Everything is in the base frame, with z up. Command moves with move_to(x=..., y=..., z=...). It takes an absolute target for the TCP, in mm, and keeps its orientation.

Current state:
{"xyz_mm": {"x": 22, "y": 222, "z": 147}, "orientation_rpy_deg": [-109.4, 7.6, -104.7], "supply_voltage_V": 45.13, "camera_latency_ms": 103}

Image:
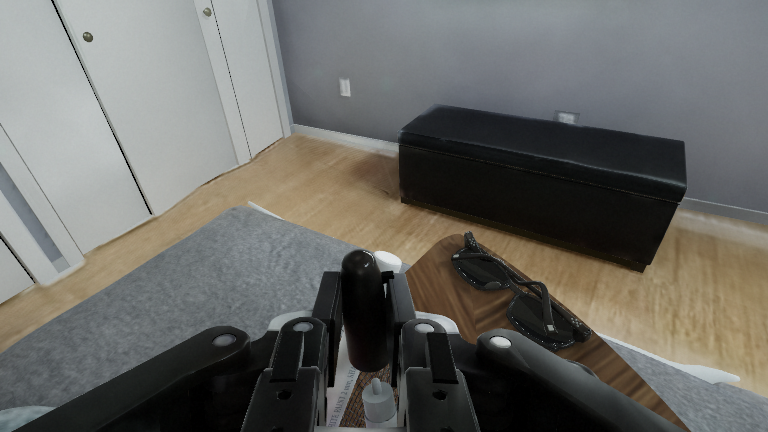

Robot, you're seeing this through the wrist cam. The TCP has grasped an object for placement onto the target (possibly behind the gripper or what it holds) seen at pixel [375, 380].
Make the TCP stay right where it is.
move_to(x=22, y=222, z=147)
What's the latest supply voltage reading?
45.13 V
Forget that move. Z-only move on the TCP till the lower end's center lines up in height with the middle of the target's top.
move_to(x=22, y=222, z=125)
